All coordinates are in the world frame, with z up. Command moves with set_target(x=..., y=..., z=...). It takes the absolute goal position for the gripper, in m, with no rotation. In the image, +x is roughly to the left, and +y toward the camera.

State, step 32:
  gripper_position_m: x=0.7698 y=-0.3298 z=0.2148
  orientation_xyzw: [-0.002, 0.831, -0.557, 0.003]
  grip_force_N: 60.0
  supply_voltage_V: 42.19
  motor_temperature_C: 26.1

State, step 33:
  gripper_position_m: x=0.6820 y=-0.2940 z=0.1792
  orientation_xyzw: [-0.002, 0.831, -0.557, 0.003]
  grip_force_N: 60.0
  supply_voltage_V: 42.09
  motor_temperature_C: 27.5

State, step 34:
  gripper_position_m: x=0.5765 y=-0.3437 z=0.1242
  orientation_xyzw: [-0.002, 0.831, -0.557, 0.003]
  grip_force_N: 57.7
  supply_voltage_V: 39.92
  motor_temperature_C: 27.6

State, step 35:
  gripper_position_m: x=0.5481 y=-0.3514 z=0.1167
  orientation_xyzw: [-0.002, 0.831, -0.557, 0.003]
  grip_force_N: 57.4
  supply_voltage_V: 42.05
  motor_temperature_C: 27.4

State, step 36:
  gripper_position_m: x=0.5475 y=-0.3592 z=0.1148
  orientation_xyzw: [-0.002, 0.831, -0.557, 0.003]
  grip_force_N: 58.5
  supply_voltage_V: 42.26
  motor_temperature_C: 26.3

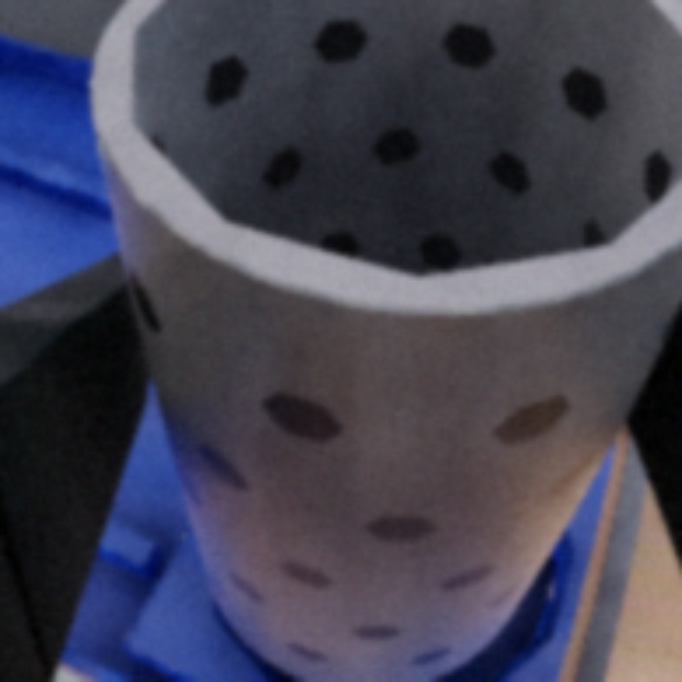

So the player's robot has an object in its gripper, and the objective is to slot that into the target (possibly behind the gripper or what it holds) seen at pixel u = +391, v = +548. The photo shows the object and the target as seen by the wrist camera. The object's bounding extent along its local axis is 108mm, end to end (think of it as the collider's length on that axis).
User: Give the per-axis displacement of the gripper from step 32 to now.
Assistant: x=-0.2223 y=-0.0294 z=-0.1000
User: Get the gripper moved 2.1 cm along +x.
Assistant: set_target(x=0.5685, y=-0.3592, z=0.1148)
